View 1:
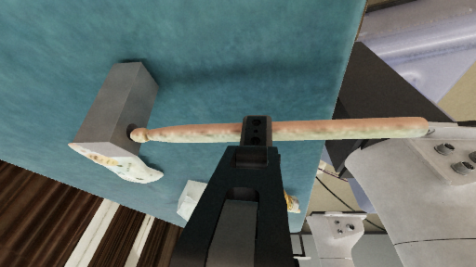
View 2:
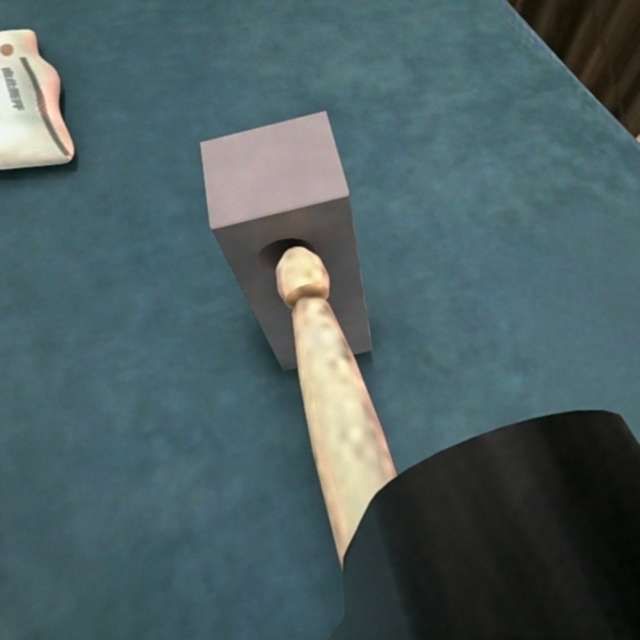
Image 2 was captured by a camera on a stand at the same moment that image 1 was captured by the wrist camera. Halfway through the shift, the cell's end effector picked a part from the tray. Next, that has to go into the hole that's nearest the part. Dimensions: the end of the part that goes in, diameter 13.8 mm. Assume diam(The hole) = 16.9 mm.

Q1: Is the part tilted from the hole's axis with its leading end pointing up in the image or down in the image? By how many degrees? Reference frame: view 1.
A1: down, 0.3 degrees

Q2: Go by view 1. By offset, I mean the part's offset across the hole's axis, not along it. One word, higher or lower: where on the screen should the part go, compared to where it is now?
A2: higher

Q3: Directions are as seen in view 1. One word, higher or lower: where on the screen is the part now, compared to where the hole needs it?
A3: lower

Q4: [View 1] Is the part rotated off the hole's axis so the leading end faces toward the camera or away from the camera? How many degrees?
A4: away, 3.6 degrees

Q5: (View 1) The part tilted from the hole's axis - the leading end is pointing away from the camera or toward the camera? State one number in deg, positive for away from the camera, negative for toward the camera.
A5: 3.6

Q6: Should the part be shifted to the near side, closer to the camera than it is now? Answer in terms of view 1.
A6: No

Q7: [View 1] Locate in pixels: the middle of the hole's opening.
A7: [133, 132]

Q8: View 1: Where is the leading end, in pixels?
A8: [131, 135]

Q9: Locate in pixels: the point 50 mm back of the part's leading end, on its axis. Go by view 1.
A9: [181, 133]

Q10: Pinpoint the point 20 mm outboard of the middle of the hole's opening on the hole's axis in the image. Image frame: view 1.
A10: [152, 131]

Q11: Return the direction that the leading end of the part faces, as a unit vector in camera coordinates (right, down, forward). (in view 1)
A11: [-0.99, 0.03, 0.14]

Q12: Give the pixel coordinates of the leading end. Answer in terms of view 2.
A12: [294, 250]

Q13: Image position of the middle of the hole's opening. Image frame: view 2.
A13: [286, 257]

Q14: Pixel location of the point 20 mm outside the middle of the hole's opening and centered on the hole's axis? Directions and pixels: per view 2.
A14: [298, 317]

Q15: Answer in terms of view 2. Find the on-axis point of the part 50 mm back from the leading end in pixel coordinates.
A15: [340, 416]

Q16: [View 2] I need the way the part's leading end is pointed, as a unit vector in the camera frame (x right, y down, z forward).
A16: [-0.24, -0.82, 0.52]

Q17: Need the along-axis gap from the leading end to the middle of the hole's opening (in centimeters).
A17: 0.2 cm

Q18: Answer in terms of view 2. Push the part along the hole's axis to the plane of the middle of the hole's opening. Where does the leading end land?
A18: [292, 244]

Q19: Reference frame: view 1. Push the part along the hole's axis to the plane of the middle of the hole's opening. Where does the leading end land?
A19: [129, 135]
